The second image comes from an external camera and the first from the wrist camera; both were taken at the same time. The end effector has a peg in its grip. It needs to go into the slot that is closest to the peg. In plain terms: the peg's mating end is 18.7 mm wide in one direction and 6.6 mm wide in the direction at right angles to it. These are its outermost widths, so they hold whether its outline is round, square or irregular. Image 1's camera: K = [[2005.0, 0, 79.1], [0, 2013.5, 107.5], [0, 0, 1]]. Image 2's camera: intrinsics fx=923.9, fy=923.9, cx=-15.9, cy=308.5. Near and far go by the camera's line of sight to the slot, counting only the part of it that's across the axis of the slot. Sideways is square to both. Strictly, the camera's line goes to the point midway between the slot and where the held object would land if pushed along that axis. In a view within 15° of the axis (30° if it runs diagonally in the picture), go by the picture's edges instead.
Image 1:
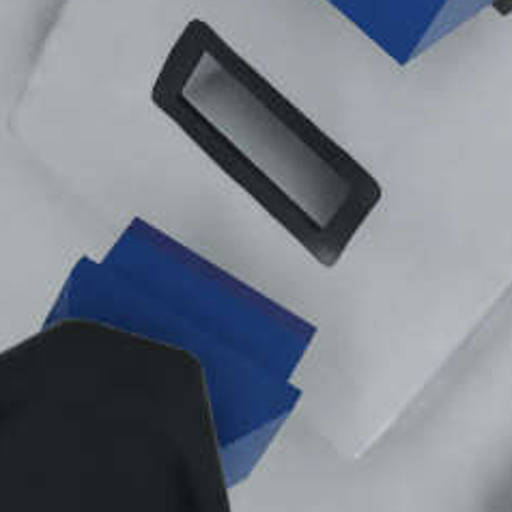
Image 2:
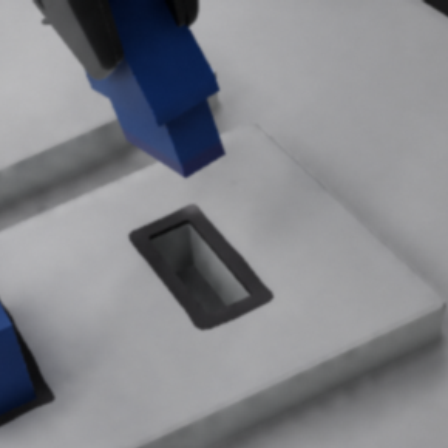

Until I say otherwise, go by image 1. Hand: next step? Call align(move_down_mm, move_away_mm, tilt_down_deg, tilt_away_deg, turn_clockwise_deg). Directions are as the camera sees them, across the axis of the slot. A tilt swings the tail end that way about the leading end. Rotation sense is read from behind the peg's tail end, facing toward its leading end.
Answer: align(-8.6, 0.2, -12, 11, 4)

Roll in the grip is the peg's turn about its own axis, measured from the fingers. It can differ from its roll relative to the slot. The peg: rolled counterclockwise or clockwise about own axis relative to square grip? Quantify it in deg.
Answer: counterclockwise, 6 degrees
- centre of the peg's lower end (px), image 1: (211, 296)
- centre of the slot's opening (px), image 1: (261, 141)
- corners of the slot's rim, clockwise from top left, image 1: (203, 46), (353, 188), (319, 236), (173, 97)
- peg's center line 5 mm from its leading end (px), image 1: (190, 327)
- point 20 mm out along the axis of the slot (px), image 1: (129, 234)
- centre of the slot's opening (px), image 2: (197, 264)
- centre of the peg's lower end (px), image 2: (173, 146)
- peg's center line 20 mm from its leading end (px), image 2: (126, 24)
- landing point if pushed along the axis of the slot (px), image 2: (182, 227)
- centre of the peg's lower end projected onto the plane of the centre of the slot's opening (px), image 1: (317, 214)

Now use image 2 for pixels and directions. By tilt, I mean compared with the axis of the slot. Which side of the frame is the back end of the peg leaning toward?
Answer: Left
